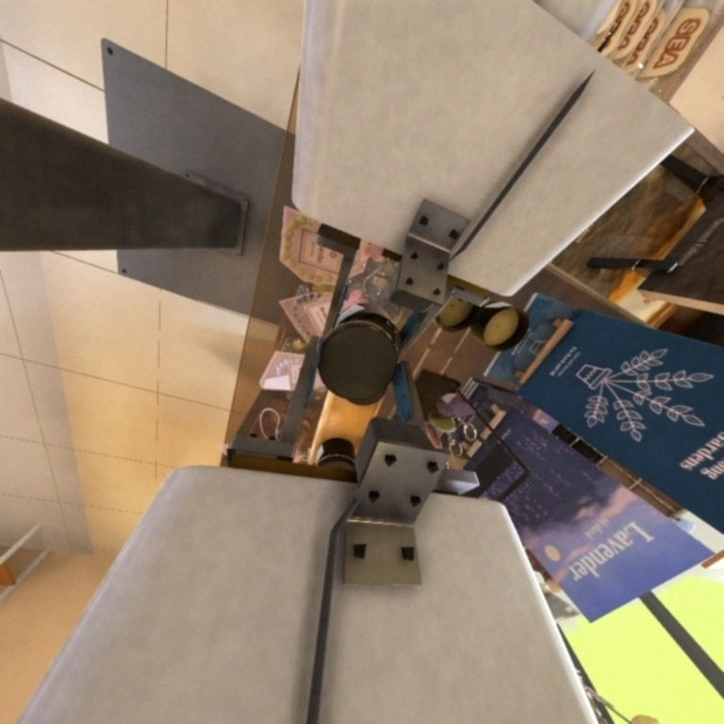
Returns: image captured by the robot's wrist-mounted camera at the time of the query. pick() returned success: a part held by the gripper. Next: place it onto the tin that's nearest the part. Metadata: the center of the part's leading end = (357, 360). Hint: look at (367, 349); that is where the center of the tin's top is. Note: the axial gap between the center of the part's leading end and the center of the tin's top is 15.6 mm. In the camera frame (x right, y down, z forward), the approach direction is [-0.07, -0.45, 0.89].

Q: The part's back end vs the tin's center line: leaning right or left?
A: Right
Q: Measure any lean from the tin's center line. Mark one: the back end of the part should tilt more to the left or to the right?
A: left
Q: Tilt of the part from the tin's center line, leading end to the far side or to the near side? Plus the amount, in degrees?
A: 5 degrees to the far side
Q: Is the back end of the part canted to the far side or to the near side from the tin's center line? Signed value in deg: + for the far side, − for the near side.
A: -5
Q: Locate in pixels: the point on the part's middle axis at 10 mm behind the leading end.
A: (359, 365)
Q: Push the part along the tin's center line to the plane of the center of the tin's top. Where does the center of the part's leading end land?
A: (356, 352)
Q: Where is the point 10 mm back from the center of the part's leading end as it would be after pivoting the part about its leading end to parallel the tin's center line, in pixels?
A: (358, 366)
